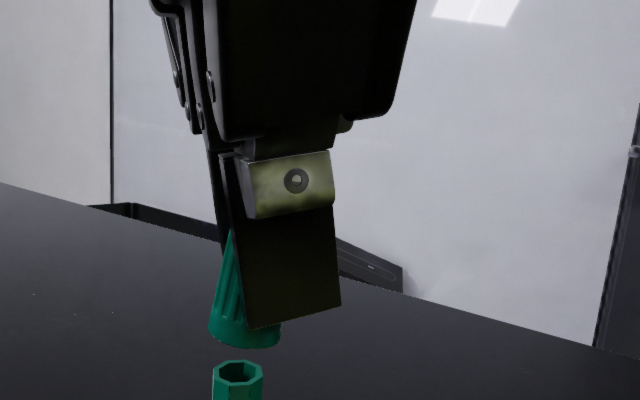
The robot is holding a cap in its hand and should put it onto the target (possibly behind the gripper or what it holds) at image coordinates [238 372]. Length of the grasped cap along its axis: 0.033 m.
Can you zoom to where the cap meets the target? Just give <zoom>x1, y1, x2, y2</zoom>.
<zoom>180, 250, 330, 400</zoom>
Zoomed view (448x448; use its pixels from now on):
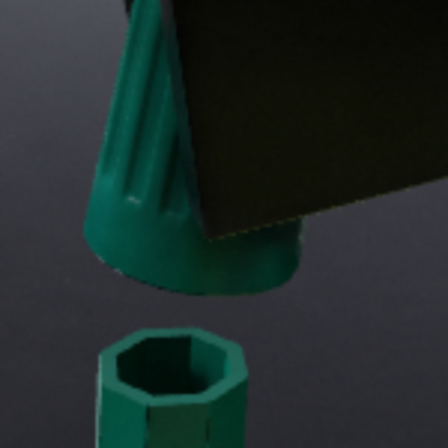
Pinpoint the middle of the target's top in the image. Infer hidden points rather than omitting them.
(173,364)
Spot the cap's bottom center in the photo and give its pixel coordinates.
(193,245)
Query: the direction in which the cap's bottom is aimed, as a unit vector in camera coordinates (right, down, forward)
[-0.20, 0.96, 0.18]
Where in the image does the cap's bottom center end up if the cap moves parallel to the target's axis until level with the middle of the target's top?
(186,407)
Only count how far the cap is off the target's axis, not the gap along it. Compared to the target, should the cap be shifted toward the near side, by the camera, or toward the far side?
Toward the far side, 6.5 mm.
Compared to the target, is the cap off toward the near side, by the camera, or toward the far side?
Toward the near side, 6.5 mm.
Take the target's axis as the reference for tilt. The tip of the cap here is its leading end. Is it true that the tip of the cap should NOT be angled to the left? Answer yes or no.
yes
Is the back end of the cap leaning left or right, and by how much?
Right, 8°
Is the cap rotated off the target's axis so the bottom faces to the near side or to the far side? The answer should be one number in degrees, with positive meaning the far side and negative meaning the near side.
0
